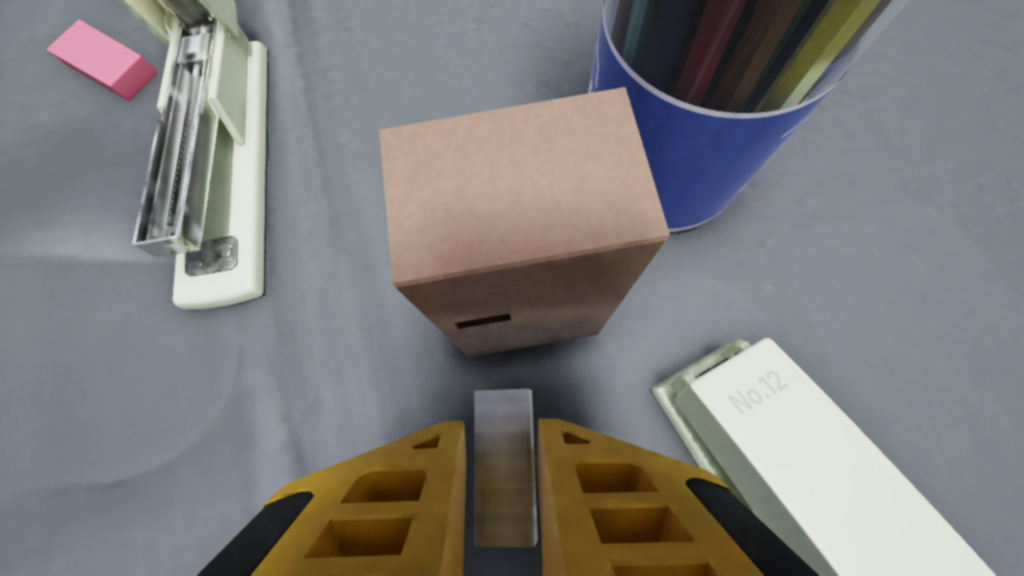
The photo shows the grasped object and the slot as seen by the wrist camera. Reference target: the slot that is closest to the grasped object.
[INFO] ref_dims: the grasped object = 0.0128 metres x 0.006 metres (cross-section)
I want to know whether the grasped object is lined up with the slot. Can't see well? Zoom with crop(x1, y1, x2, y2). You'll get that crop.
crop(310, 230, 650, 570)
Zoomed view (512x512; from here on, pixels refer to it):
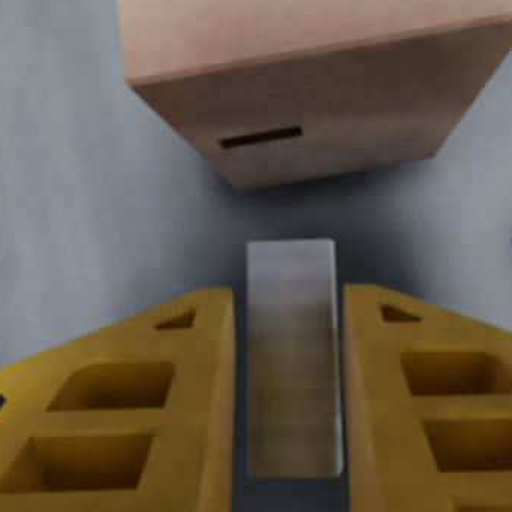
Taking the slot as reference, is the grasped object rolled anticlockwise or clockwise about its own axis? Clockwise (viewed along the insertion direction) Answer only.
anticlockwise
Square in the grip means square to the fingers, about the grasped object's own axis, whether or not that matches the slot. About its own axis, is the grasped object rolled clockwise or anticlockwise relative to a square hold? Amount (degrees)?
anticlockwise, 10.9°
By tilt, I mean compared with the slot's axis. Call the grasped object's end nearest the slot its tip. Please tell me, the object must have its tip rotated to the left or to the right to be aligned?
To the left.
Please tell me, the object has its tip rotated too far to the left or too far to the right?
Too far to the right.
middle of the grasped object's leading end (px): (290, 241)
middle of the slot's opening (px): (260, 137)
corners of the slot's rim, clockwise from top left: (216, 140), (300, 125), (303, 135), (223, 149)
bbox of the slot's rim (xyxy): [216, 125, 303, 149]
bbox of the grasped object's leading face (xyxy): [246, 238, 334, 244]
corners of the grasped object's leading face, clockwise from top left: (246, 242), (329, 238), (334, 241), (255, 244)
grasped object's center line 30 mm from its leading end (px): (295, 459)
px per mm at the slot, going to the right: 6.2
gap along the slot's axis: 17.1 mm
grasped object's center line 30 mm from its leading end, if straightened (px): (324, 456)
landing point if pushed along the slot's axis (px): (274, 136)
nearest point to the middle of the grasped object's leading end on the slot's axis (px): (276, 244)
